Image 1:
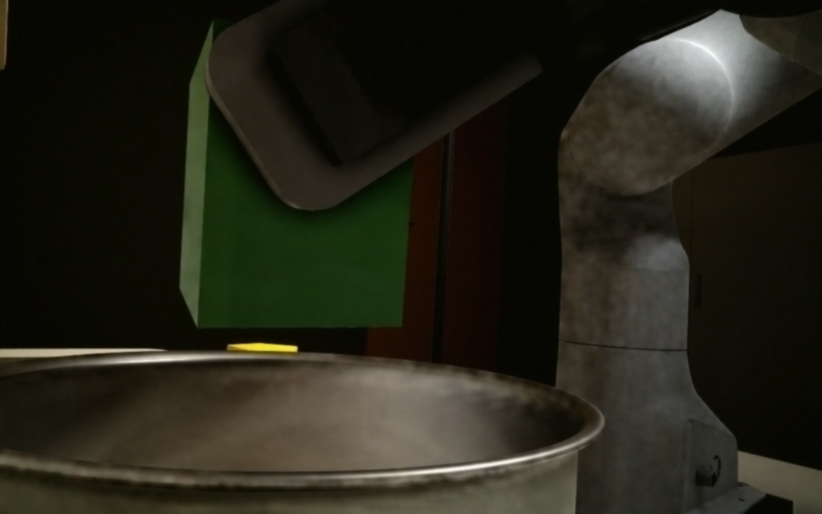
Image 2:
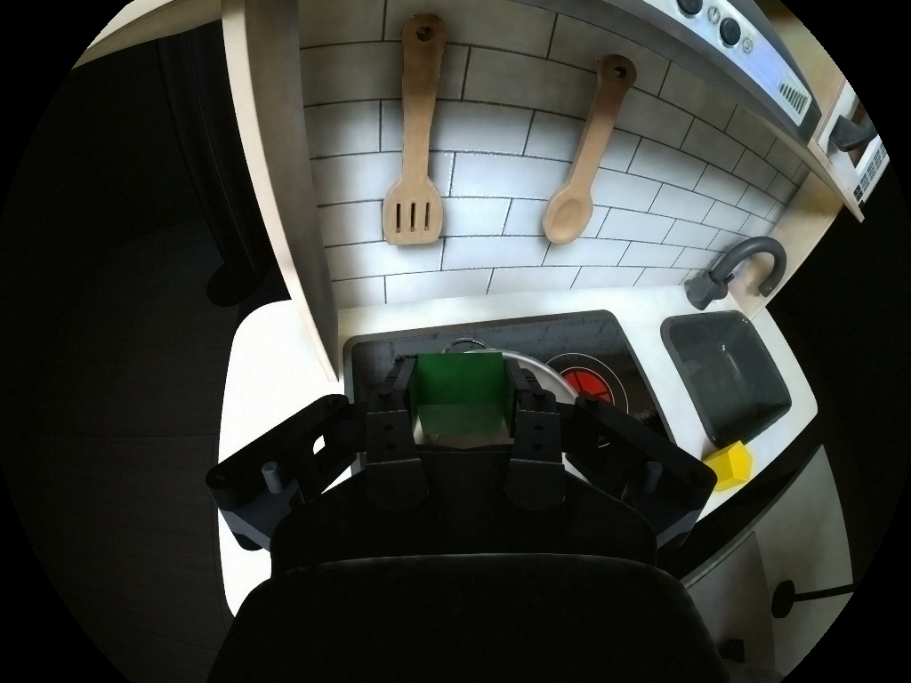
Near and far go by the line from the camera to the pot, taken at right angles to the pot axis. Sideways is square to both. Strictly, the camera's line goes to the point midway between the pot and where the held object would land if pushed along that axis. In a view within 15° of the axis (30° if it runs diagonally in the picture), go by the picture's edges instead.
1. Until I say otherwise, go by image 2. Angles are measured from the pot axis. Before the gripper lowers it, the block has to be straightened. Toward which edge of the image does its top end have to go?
Right
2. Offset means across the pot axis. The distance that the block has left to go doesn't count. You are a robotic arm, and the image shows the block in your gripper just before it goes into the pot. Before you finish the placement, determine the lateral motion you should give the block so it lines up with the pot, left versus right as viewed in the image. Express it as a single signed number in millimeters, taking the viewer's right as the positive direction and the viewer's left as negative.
+28.3 mm
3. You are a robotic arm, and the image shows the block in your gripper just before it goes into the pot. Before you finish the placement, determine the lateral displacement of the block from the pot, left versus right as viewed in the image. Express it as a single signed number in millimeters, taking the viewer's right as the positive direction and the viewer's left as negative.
-28.3 mm
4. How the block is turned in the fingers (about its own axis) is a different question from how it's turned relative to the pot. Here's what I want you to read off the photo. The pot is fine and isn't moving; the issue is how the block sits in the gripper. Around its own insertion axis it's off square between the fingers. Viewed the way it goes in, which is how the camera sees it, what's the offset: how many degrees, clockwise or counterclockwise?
2 degrees counterclockwise
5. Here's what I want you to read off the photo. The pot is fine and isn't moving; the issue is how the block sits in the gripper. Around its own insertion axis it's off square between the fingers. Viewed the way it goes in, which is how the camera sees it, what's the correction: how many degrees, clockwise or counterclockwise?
2 degrees clockwise
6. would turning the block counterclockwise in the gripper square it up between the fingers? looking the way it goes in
no
